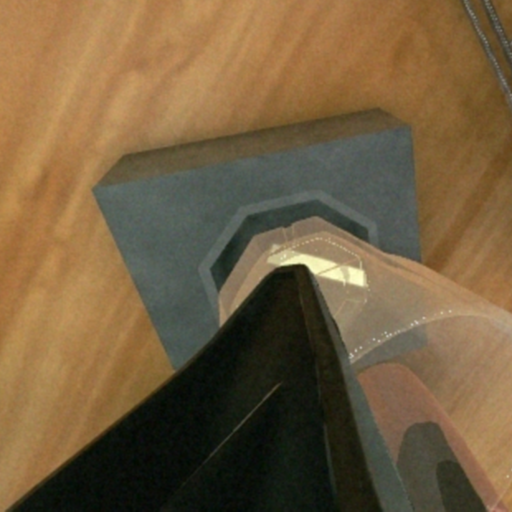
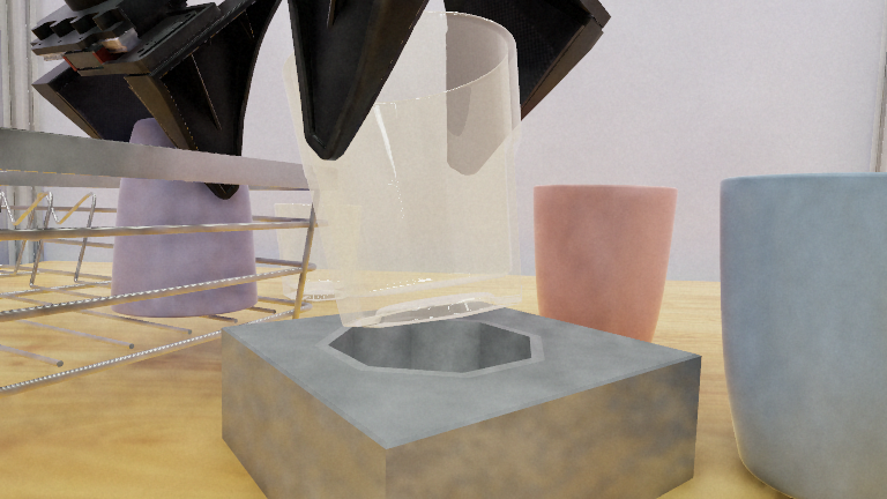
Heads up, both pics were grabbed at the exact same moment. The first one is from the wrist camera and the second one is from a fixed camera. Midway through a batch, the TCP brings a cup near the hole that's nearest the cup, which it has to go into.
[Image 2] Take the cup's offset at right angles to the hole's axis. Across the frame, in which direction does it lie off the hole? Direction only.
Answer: right
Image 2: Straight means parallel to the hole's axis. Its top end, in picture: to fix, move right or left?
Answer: right
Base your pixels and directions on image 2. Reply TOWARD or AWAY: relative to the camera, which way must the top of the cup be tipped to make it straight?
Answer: TOWARD
